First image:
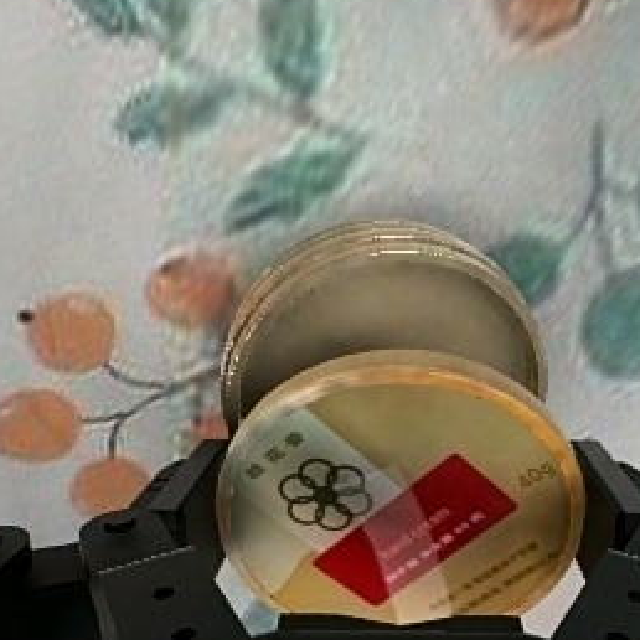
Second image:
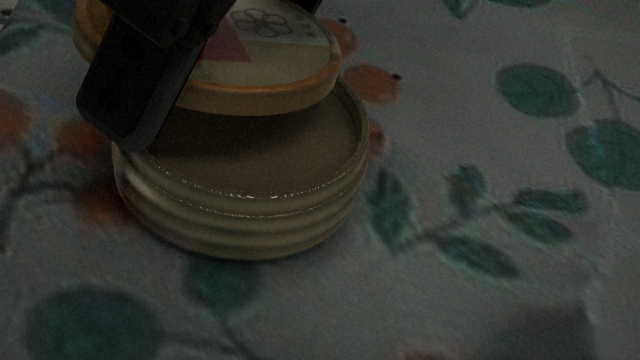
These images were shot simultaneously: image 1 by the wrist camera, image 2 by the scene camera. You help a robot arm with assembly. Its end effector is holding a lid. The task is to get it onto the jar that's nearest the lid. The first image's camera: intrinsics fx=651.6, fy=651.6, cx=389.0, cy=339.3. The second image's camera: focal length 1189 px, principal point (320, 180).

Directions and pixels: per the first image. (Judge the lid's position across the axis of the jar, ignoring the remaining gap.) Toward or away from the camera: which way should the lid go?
Toward the camera
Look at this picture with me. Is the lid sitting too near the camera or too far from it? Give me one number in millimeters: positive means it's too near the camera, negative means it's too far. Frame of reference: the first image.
-14.6 mm
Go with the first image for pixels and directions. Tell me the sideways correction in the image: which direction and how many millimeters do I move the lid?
Right, 5.2 mm
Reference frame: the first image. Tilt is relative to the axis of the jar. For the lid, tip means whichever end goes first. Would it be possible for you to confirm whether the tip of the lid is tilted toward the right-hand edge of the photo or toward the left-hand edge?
It is tilted toward the right-hand edge.
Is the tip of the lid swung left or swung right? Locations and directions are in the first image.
It's swung right.
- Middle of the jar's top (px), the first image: (393, 406)
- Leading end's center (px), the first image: (400, 503)
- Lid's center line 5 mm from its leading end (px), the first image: (400, 520)
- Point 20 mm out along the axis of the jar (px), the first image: (413, 461)
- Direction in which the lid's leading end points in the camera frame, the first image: [0.01, -0.47, 0.88]
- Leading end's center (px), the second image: (206, 49)
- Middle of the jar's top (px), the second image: (245, 110)
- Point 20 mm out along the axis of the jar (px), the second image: (254, 54)
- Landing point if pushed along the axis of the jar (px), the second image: (201, 87)
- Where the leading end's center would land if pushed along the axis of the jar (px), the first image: (388, 465)
